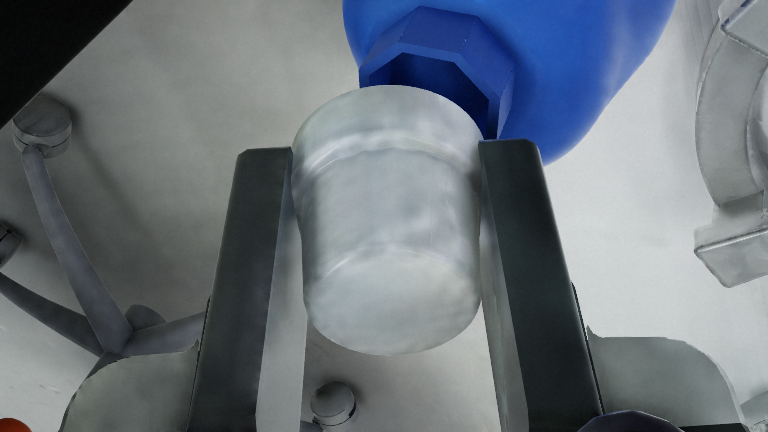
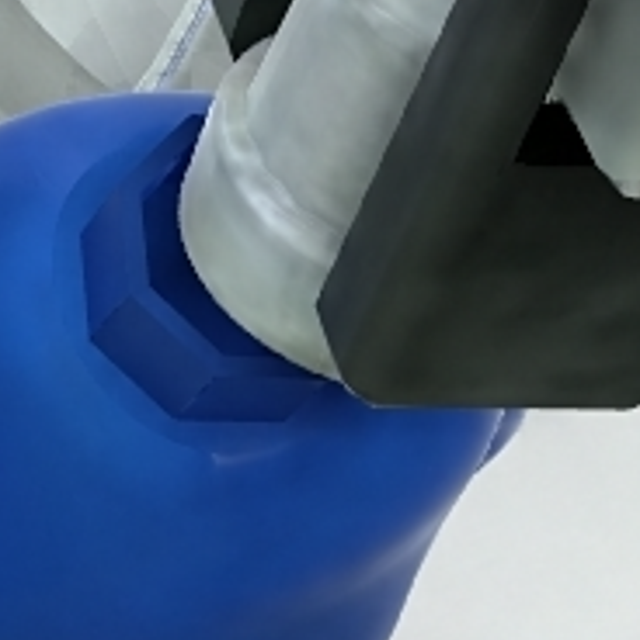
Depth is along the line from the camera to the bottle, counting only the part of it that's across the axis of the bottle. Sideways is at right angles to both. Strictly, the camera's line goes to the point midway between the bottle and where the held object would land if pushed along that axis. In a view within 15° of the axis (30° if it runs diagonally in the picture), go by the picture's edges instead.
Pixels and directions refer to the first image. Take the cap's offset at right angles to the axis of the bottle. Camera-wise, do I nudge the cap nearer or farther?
nearer
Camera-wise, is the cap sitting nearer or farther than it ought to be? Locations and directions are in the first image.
farther
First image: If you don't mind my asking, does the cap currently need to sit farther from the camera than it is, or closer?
closer
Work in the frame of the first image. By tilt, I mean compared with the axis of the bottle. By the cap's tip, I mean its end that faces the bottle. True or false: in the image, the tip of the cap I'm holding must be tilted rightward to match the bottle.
True
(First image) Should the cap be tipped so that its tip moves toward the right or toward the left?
Its tip should move toward the right.
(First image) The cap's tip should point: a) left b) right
b
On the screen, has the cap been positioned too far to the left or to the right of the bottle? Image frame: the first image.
It has been positioned too far to the left.
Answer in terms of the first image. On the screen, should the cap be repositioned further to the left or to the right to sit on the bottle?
It should be repositioned further to the right.
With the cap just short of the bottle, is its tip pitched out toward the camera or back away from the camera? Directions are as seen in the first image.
Back away from the camera
